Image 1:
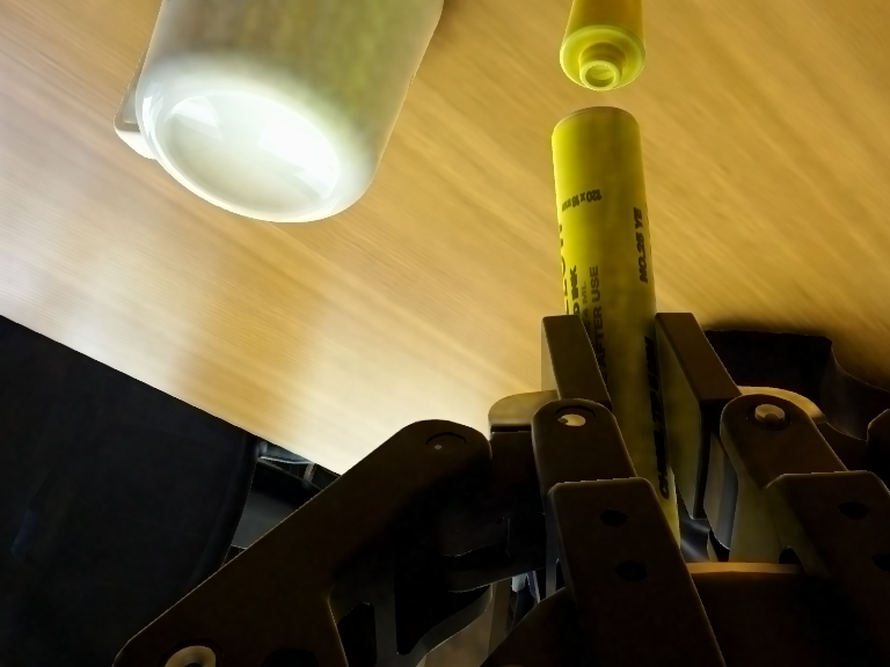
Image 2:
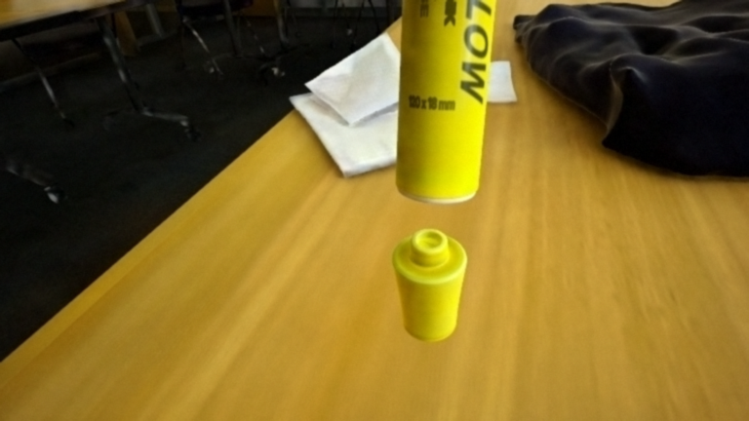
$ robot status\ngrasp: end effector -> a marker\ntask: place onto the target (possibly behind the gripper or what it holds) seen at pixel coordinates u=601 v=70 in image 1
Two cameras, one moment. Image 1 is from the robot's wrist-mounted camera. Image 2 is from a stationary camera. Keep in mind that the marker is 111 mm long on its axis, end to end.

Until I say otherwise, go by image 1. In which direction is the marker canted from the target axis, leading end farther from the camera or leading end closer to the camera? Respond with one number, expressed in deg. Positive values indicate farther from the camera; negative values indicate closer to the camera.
-11
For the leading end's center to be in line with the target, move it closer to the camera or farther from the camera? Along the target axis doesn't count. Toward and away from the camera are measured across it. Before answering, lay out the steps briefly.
Image 1: leading end at (595, 129), target at (601, 70)
Image 2: leading end at (435, 190), target at (428, 245)
Let g be the gap along the axis, d the offset away from image 1's camera, and s the offset to the right in image 1
s ≈ 0.0 mm
In image 1 it looks 11.9 mm out along the axis: 0.68 g + 0.73 d = 11.9
In image 2 it looks 1.6 mm across the axis (right is positive): 0.81 d - 0.58 s = 1.6
Solving: g = 15.4 mm, d = 2.0 mm
Final answer: Closer
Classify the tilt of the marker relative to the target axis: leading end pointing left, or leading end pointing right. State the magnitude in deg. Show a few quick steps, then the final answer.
Leading end at (595, 129)
50 mm back along its center line: (614, 354)
If it were straight, that would be at (574, 331)
The difference has a component of 42.9 px right
At about 5.43 px/mm, that's 42.9 / 5.43 = 7.9 mm
Its rear end leans asin(7.9 / 50) = 9° that way, so its leading end points left
Final answer: 9° left
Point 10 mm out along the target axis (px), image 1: (597, 103)
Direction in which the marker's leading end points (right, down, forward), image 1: [-0.02, -0.94, 0.35]
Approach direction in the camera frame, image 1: [0.16, -0.85, 0.50]
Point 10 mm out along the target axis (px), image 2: (428, 212)
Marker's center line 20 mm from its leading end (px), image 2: (442, 99)
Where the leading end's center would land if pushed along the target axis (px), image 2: (435, 242)
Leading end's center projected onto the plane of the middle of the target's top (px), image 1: (600, 77)
